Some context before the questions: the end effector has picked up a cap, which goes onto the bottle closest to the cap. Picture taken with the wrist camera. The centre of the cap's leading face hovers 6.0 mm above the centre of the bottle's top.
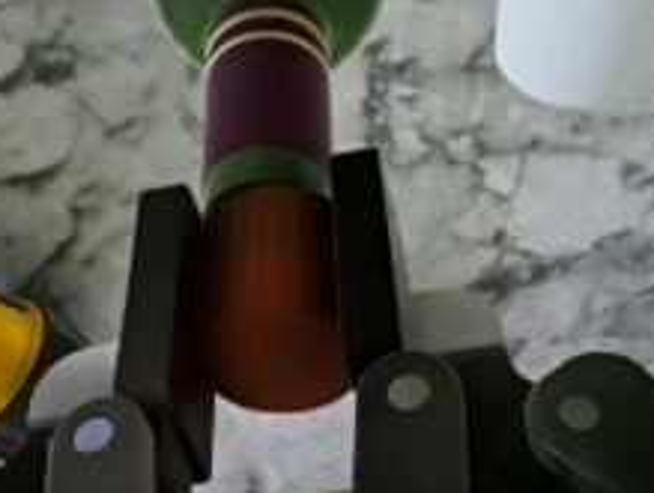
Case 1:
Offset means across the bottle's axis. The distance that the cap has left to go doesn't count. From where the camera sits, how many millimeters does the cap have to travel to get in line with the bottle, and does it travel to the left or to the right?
2.0 mm, to the left
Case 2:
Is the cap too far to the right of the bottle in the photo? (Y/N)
Y
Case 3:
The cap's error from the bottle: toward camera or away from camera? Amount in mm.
Toward camera, 2.9 mm.
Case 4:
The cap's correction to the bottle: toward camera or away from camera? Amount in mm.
Away from camera, 2.9 mm.
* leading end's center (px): (280, 244)
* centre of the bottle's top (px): (267, 229)
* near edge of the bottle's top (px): (267, 178)
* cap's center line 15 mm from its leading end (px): (281, 323)
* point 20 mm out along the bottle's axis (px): (267, 330)
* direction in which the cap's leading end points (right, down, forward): [0.00, -0.61, 0.80]
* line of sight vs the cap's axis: 46°
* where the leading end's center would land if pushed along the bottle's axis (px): (280, 215)
